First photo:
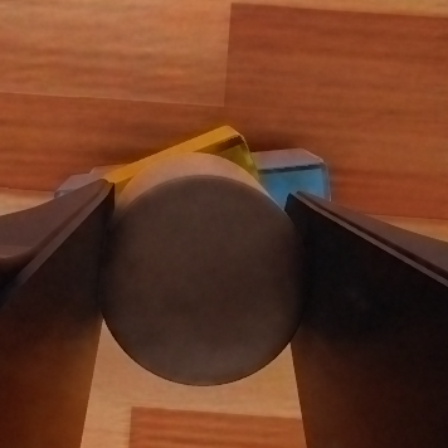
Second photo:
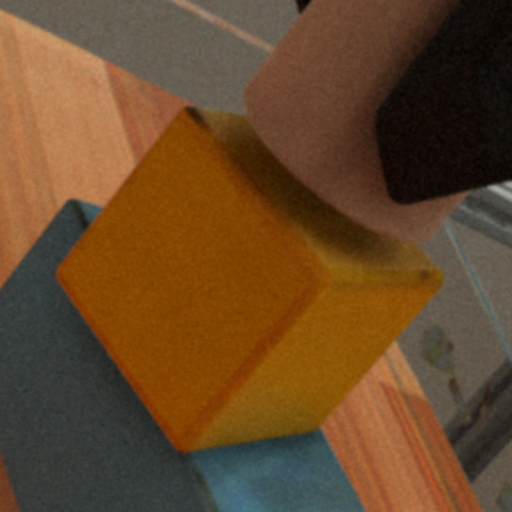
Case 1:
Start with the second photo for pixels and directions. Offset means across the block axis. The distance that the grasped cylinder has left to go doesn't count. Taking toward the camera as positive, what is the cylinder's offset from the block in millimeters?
2 mm
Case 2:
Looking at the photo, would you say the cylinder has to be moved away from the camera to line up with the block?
Yes
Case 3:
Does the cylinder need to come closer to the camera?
No.
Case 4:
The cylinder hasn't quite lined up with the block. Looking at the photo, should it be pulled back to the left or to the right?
It should be pulled back to the right.
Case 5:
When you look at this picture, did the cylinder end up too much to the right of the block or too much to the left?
left
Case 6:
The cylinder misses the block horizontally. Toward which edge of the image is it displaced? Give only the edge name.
left
